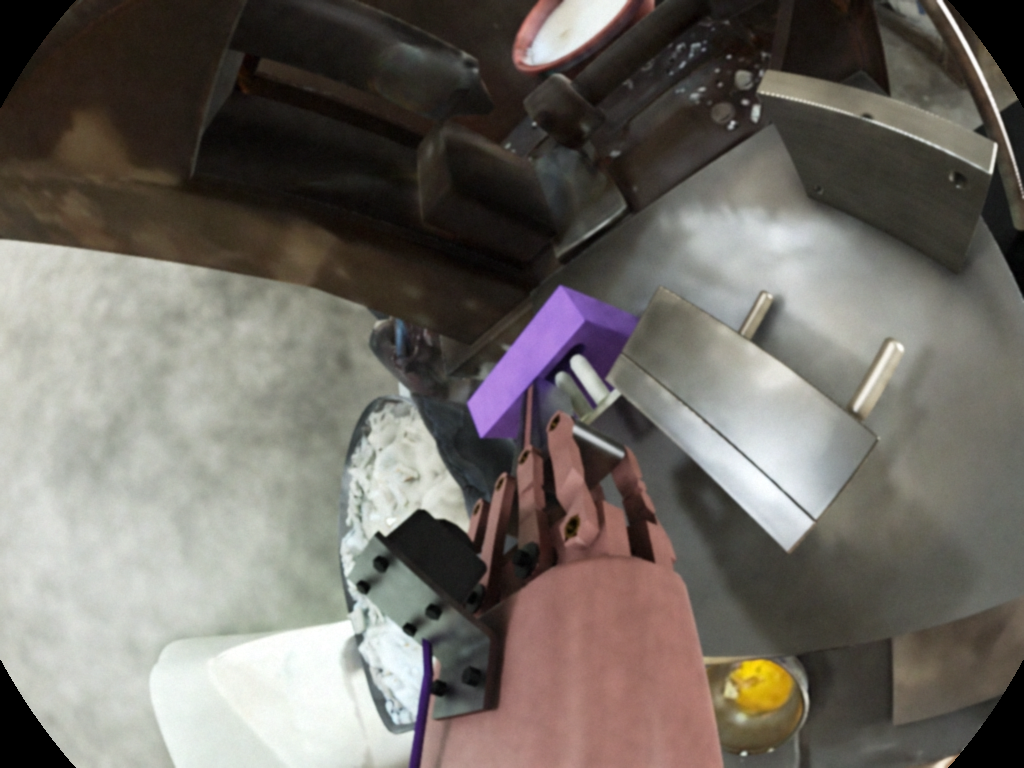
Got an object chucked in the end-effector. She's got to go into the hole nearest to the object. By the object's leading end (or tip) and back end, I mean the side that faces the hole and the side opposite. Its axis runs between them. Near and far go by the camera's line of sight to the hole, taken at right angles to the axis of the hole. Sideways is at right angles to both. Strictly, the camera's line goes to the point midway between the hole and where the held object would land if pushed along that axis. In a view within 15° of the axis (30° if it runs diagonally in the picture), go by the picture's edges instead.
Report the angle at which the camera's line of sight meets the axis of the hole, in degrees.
59 degrees

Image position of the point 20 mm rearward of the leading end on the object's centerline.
(571, 412)

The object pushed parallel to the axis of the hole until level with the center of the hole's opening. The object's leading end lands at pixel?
(549, 378)

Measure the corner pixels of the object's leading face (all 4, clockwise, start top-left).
(575, 353), (583, 354), (531, 409), (523, 409)

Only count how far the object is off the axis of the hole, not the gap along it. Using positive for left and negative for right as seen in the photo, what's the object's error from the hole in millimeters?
+3.3 mm

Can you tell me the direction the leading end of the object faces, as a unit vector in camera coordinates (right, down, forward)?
[-0.45, -0.76, 0.48]

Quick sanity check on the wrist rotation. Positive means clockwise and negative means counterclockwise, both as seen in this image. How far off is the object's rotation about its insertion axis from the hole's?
2°

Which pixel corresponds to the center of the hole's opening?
(554, 374)

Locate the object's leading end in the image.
(552, 383)

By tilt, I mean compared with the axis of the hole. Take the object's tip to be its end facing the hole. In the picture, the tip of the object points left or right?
left

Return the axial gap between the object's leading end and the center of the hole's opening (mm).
3.5 mm

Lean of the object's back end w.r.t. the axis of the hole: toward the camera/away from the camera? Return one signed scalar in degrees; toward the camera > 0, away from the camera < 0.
-5

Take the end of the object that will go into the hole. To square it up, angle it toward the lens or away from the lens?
Away from the lens

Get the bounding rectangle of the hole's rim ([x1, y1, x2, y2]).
[525, 343, 585, 402]

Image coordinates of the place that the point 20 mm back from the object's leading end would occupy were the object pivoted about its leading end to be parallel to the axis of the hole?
(568, 412)

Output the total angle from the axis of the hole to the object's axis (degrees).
7 degrees
